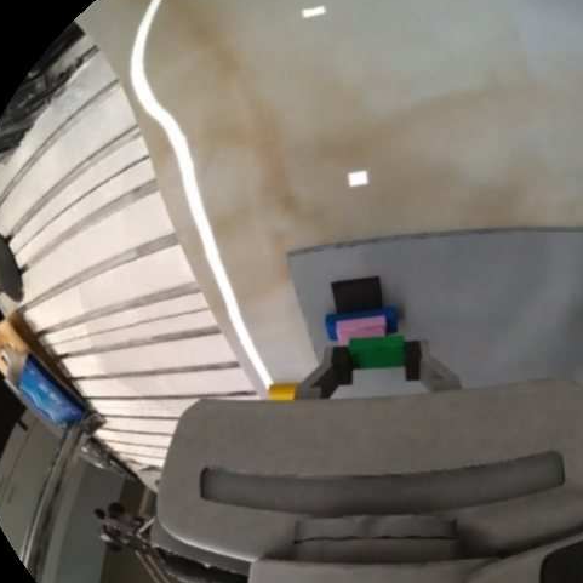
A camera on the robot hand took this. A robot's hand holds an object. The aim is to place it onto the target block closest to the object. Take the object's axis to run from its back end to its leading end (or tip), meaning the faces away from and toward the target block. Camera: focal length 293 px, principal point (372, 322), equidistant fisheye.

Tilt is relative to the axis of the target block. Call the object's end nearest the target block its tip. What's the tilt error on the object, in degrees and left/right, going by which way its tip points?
4° right
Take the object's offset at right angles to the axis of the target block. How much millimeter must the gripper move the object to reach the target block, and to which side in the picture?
8.5 mm to the left
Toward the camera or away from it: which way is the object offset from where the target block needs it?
Toward
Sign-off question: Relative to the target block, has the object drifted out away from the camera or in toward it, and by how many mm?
In toward the camera, 5.4 mm
